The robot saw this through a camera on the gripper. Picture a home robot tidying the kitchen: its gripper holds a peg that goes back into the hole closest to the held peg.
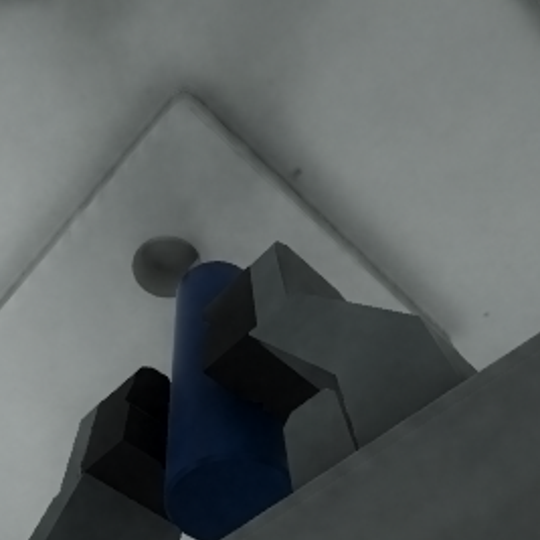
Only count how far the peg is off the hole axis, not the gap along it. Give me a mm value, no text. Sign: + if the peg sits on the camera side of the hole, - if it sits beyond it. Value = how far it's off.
4.7
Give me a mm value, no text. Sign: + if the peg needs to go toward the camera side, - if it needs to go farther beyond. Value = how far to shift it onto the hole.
-4.7
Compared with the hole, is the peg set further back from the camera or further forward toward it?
Further forward
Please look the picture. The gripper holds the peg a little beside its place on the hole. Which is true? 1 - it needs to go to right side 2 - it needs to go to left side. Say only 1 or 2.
2
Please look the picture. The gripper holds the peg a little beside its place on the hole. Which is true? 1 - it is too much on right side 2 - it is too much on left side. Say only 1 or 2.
1
